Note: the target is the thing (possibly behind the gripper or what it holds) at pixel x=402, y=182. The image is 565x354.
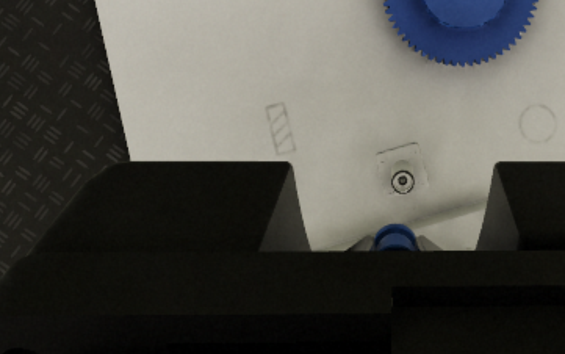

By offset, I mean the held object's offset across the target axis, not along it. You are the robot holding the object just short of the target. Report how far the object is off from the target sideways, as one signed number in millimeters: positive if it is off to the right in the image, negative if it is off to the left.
-3.3 mm

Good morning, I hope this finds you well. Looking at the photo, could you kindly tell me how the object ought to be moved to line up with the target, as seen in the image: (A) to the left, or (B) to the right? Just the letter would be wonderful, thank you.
B

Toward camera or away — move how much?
13.1 mm toward the camera.

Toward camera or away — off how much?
13.1 mm away from the camera.

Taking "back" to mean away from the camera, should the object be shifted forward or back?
forward
